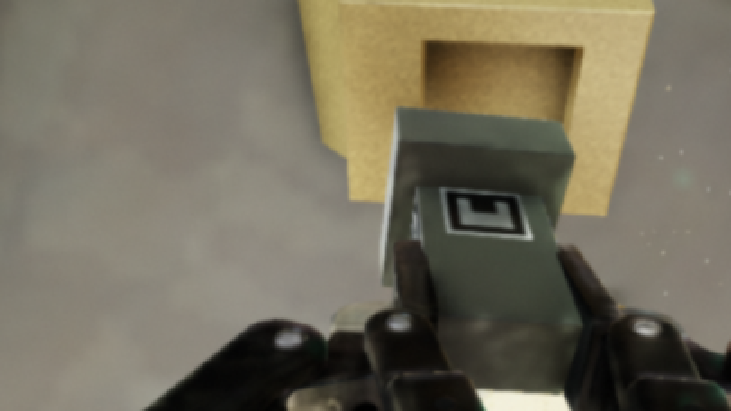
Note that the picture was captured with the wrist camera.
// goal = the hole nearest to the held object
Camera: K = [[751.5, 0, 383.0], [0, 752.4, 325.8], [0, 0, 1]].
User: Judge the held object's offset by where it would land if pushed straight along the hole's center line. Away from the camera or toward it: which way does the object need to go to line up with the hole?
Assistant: toward

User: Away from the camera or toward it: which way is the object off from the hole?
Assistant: away

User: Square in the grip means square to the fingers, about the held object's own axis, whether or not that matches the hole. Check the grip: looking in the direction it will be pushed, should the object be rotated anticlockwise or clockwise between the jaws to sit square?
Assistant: It should be rotated anticlockwise between the jaws.

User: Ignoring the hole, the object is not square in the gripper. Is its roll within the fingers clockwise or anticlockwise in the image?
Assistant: Clockwise

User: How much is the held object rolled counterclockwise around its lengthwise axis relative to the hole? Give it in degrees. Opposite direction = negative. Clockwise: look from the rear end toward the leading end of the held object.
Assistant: -6

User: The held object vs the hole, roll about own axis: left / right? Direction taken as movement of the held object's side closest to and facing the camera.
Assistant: Right

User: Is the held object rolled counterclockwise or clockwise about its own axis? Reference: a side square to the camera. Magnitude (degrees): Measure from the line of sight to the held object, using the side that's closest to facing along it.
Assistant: Clockwise, 20 degrees

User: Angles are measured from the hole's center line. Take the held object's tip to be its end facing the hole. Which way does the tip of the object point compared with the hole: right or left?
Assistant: Left

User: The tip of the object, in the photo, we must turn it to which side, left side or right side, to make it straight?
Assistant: right

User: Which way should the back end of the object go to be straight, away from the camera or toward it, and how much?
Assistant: Away from the camera, 5 degrees.

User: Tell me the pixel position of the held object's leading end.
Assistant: [465, 187]

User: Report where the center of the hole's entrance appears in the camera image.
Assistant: [494, 116]

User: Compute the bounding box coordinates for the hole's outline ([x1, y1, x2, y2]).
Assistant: [418, 39, 584, 184]

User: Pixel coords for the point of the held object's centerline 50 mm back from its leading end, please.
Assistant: [488, 303]

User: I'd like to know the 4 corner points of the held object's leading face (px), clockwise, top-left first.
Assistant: [395, 105], [561, 120], [524, 257], [379, 247]

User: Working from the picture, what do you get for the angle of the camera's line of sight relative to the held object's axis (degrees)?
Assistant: 30 degrees

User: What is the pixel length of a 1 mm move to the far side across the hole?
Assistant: 3.1

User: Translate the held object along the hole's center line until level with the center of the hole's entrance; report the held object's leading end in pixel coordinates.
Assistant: [470, 119]
